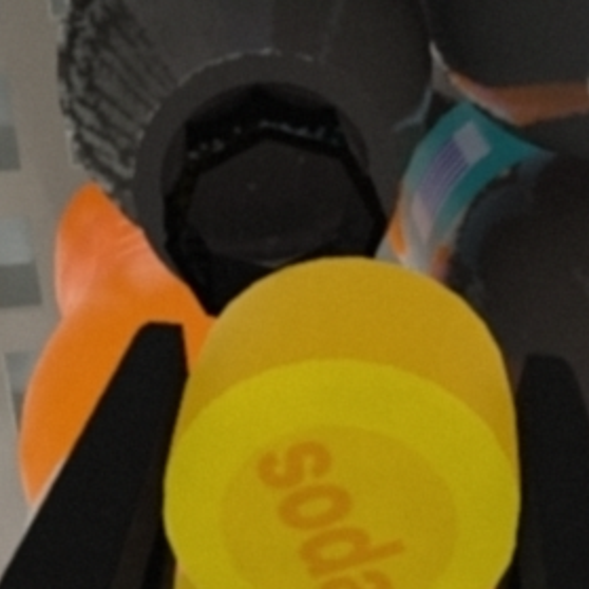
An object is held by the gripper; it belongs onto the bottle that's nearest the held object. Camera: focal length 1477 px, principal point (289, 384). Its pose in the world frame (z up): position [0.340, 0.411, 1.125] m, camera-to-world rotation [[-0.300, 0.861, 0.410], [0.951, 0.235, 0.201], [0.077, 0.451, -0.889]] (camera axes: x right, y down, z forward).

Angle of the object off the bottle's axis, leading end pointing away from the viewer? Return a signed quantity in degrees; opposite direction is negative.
-1

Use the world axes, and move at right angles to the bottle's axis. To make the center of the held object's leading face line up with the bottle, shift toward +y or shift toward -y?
-y

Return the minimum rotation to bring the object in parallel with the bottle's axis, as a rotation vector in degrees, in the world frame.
[-8, -5, 0]

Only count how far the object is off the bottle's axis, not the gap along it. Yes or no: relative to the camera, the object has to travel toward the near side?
Yes

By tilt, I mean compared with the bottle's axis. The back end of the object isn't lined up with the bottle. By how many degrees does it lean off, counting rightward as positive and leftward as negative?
-9°

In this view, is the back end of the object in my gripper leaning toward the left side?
Yes

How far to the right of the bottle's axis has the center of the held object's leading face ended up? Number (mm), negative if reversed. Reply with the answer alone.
3.4

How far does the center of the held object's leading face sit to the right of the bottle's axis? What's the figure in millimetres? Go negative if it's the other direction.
3.4
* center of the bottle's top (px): (276, 234)
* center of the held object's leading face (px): (349, 401)
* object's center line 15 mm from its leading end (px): (341, 496)
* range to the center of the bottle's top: 15.3 cm
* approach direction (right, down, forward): [-0.08, -0.45, 0.89]
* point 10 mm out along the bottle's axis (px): (283, 271)
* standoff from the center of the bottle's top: 28.3 mm
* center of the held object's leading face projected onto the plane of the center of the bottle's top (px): (318, 276)
